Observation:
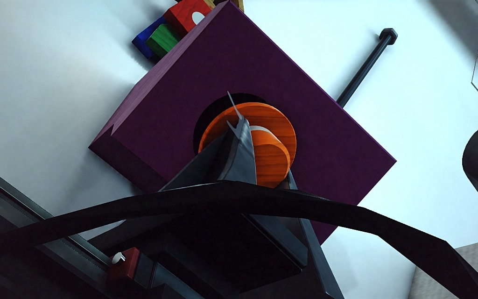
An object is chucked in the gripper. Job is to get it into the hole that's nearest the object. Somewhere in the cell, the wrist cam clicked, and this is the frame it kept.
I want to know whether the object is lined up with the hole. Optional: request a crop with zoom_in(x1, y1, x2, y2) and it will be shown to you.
zoom_in(150, 60, 320, 230)
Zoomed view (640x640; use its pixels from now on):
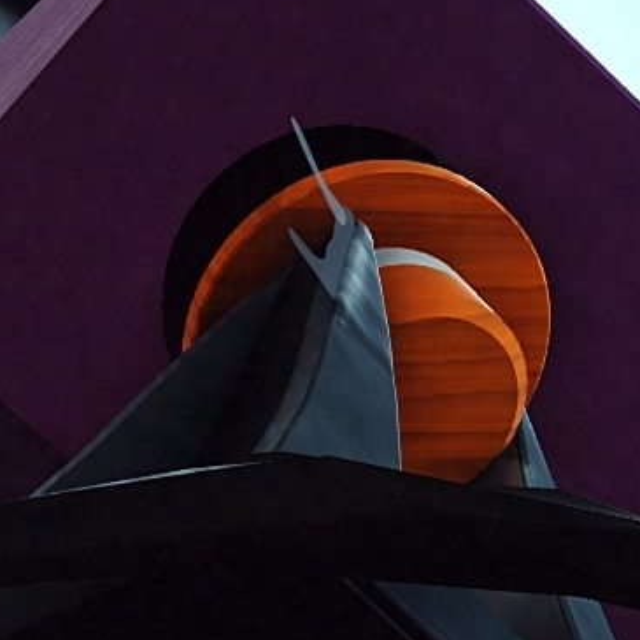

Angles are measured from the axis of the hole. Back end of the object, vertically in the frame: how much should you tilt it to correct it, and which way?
12°, up

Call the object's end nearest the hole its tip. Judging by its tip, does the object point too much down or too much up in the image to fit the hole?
up

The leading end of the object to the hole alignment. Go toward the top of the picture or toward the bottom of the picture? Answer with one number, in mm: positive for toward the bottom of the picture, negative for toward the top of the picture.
0

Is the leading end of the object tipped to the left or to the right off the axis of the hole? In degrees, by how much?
Left, 8°

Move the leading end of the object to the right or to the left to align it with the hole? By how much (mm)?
Right, 1 mm
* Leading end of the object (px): [364, 338]
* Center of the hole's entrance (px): [338, 302]
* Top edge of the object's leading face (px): [378, 158]
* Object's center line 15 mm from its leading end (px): [420, 406]
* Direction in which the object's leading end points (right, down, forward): [-0.31, -0.40, 0.86]
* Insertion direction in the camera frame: [-0.18, -0.21, 0.96]
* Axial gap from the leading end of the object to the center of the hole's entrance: 19 mm
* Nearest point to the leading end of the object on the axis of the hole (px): [374, 340]
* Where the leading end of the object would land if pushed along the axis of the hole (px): [329, 300]
